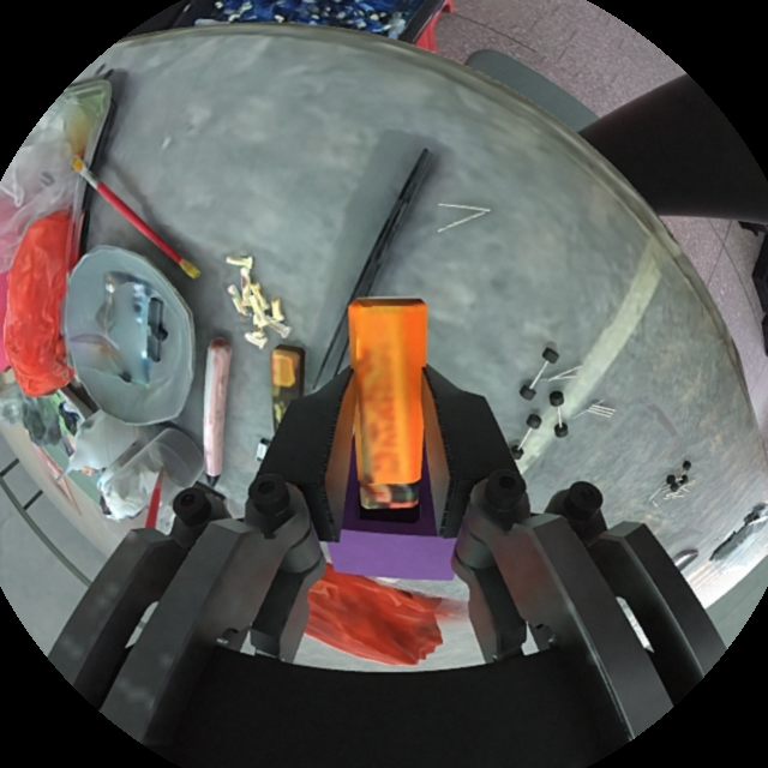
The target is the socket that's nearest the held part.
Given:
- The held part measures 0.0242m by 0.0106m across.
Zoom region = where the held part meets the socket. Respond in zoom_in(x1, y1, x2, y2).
zoom_in(230, 270, 520, 560)
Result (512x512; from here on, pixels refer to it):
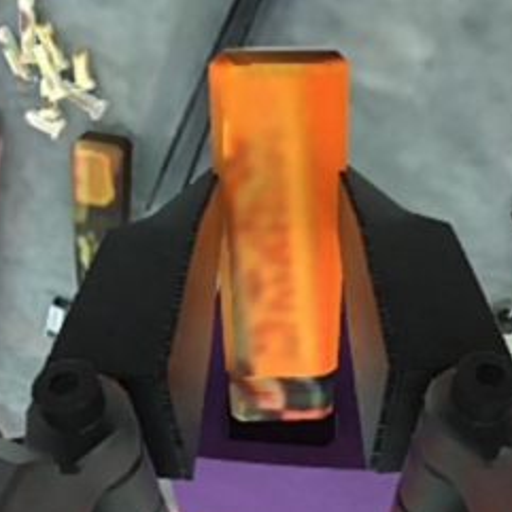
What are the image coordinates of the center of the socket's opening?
(278, 420)
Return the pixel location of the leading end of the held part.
(281, 410)
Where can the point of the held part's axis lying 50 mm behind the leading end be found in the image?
(280, 217)
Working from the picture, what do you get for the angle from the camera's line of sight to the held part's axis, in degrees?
47°
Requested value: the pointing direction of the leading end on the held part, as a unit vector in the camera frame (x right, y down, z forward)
[0.01, 0.94, 0.35]
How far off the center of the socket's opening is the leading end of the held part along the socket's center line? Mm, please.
3 mm
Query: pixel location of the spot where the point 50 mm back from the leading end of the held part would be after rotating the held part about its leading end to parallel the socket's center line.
(281, 229)
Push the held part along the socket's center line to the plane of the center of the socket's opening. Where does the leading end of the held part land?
(281, 418)
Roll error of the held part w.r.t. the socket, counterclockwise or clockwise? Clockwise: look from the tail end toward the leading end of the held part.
Counterclockwise
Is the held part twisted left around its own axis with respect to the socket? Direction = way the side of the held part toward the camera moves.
No
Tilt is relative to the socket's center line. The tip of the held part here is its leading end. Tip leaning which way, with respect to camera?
Toward the camera.
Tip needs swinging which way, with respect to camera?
Away from the camera.
